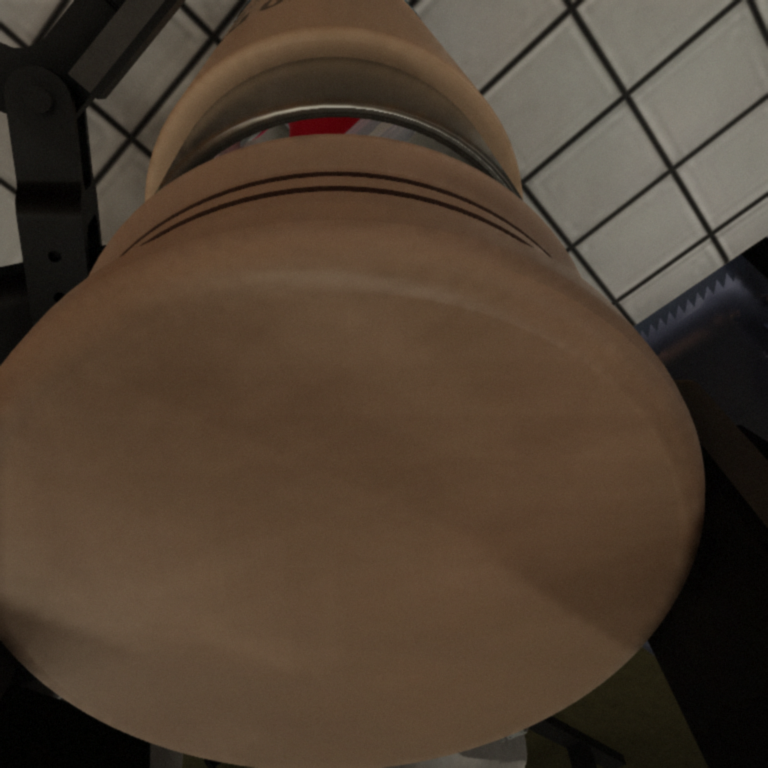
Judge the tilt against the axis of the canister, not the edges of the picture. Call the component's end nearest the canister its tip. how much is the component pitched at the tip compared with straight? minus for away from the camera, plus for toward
-5°
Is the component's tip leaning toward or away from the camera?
It's leaning away from the camera.
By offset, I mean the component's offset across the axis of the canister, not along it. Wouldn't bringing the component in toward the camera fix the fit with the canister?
Yes
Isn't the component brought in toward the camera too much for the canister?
No
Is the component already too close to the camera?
No
